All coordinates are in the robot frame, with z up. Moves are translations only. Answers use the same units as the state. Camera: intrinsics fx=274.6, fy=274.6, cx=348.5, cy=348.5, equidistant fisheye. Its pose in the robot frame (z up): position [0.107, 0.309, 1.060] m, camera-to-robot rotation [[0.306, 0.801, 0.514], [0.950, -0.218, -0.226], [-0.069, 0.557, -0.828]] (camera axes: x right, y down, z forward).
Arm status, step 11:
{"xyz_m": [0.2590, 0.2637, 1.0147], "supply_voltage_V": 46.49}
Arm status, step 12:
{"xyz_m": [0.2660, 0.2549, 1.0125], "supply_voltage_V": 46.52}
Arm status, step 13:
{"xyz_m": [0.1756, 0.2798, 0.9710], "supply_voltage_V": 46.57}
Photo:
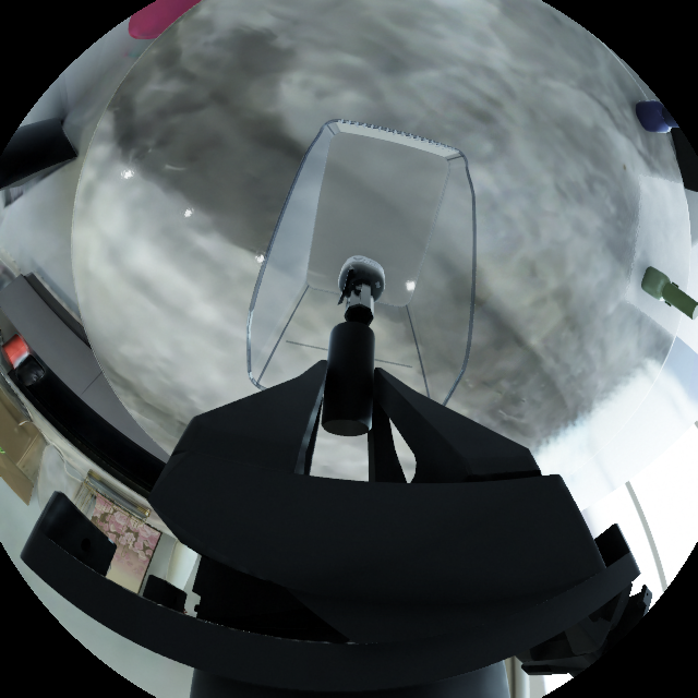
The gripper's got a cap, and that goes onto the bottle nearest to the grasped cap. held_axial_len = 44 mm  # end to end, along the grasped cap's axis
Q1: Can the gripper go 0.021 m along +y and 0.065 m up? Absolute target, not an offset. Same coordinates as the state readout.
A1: [0.1756, 0.3008, 1.0360]
